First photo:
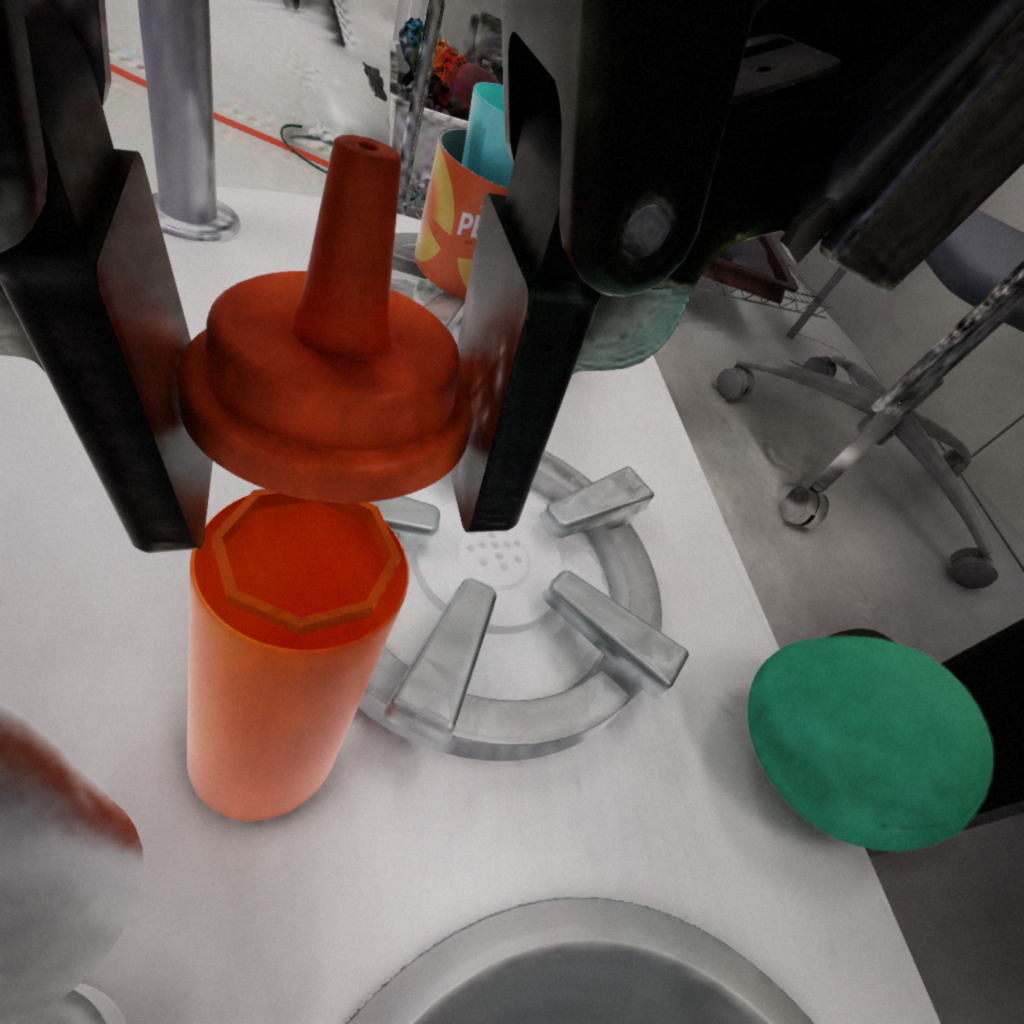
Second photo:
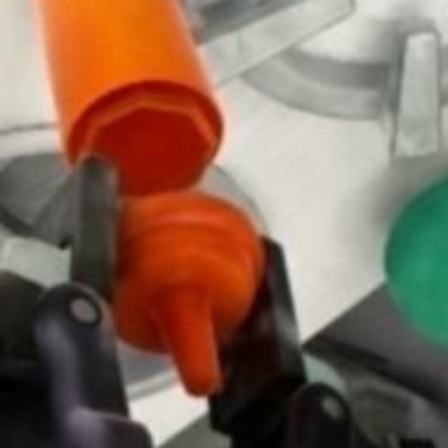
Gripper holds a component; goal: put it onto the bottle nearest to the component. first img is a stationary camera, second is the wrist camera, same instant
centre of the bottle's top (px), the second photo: (149, 154)
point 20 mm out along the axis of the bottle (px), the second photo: (160, 222)

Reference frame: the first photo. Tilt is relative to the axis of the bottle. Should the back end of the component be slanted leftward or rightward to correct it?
It should be slanted rightward.

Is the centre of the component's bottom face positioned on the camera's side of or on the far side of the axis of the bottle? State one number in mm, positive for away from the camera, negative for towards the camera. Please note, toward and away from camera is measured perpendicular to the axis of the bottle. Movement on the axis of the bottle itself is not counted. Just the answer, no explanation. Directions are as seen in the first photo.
0.0
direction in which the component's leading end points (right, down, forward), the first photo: [-0.25, 0.68, 0.69]
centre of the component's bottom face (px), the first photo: (335, 410)
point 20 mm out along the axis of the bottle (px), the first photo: (322, 462)
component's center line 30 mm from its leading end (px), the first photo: (349, 153)
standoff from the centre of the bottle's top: 29.9 mm
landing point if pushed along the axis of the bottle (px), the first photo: (316, 546)
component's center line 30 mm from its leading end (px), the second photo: (192, 382)

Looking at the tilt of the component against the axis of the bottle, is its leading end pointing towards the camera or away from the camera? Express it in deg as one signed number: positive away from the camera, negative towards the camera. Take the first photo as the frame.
-3
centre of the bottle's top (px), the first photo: (311, 545)
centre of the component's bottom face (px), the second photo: (170, 260)
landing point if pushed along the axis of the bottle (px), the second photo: (151, 156)
